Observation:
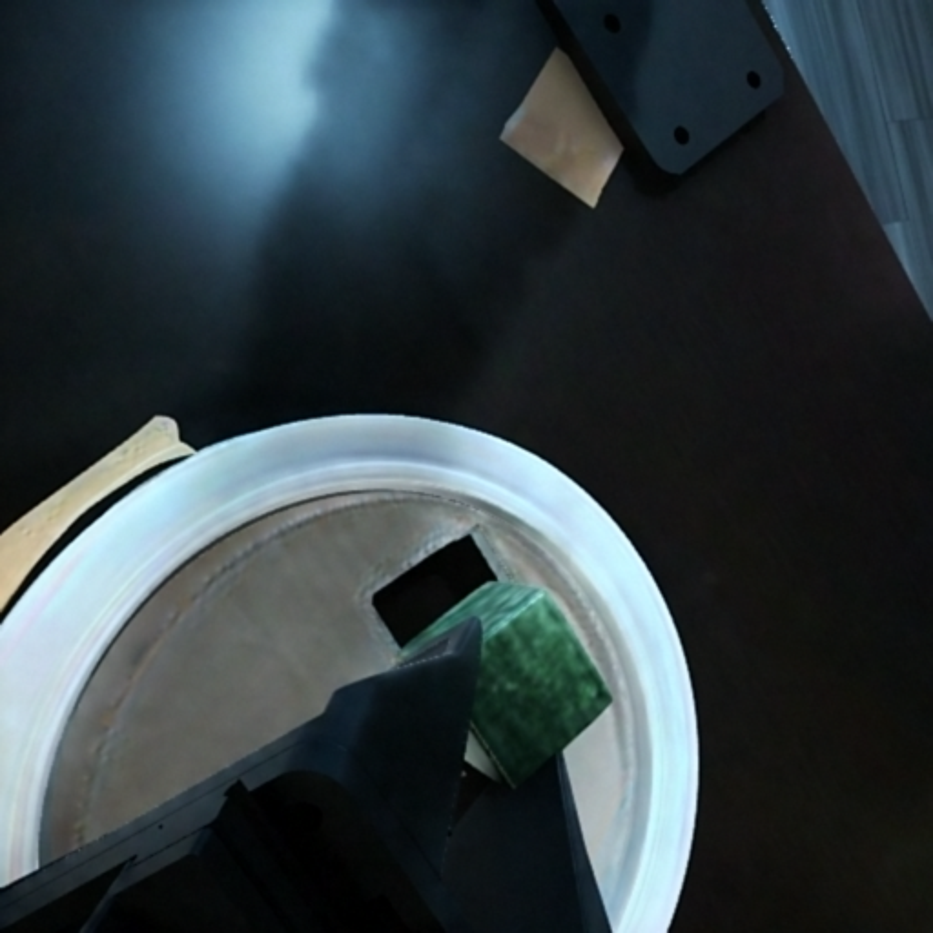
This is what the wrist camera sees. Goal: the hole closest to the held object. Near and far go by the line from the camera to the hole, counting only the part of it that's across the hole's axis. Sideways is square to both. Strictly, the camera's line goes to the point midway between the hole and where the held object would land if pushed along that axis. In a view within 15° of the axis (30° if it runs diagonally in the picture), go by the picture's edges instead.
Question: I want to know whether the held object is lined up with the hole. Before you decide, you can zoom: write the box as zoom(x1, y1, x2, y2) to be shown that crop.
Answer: zoom(110, 380, 660, 930)
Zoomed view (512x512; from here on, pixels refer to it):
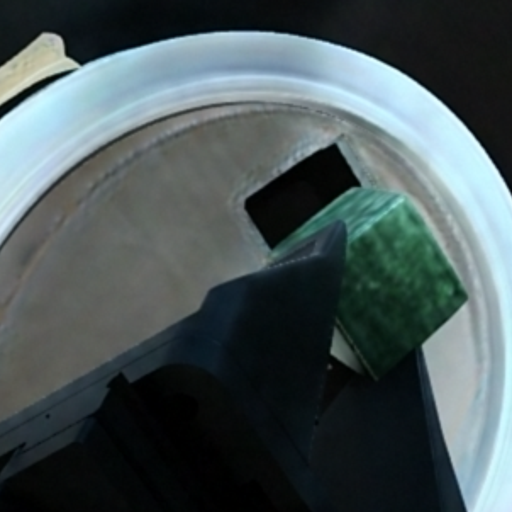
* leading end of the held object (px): (339, 266)
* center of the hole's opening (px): (327, 221)
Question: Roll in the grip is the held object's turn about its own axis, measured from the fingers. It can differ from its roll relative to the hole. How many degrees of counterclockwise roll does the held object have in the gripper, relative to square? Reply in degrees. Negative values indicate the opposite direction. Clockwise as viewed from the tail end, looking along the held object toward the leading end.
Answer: 0
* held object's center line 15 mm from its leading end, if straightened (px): (365, 277)
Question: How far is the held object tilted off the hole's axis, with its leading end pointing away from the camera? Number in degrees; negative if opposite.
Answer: 1
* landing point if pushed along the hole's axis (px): (320, 258)
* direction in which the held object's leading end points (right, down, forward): [-0.38, 0.09, 0.92]
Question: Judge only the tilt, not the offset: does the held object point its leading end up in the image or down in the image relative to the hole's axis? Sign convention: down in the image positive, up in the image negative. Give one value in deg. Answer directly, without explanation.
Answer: 1
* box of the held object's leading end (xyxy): [262, 184, 411, 352]
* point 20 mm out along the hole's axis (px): (358, 230)
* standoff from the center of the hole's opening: 13.0 mm
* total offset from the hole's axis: 9.9 mm
